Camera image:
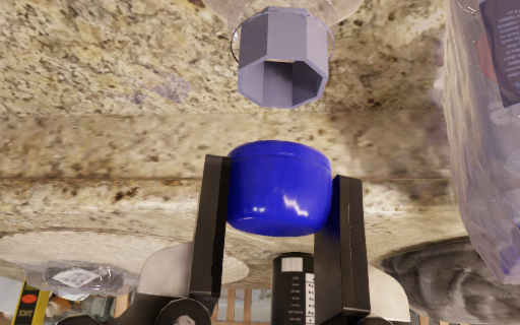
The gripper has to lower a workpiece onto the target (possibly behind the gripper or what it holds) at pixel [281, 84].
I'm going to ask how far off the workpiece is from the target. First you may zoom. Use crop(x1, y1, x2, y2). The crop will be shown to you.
crop(140, 0, 380, 240)
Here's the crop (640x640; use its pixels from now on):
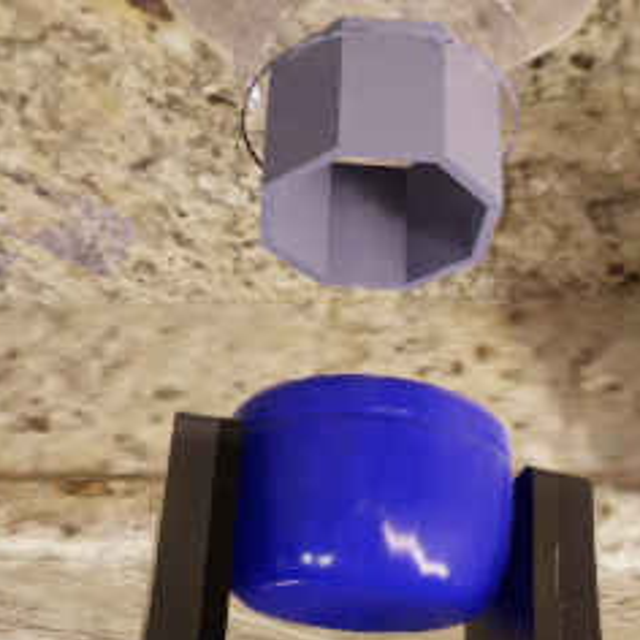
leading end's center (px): (368, 428)
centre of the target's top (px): (376, 226)
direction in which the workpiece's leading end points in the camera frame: [0.08, -0.93, 0.36]
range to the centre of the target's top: 12.3 cm
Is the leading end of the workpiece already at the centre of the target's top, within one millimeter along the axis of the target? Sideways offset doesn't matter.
no
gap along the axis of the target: 16.6 mm
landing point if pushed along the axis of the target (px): (371, 300)
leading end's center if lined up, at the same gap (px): (373, 364)
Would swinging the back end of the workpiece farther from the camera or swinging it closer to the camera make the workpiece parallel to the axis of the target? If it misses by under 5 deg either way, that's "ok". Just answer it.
ok
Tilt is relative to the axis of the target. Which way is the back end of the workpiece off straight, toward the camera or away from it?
Away from the camera, by 4°.
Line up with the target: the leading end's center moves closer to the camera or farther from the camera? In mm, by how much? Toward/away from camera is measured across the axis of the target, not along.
closer, 14.9 mm
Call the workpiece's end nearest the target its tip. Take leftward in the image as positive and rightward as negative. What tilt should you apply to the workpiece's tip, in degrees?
2°
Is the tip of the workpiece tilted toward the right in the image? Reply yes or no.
yes
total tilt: 5 deg
